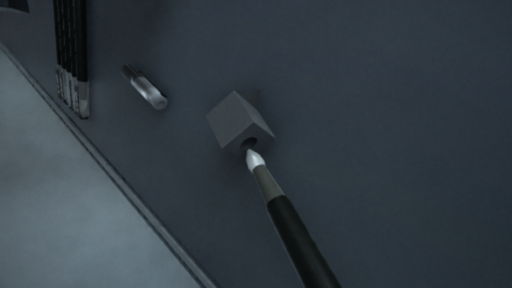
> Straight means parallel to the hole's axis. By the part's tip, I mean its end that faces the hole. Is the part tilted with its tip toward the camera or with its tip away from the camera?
It's tilted 10.4° with its tip away from the camera.

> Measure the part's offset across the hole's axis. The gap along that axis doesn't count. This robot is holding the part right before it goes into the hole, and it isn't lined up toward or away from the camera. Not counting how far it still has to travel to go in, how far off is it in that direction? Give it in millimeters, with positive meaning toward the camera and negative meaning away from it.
-2.5 mm

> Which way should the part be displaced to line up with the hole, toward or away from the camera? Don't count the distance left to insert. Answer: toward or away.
toward

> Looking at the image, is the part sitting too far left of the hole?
Yes

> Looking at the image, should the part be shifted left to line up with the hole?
No
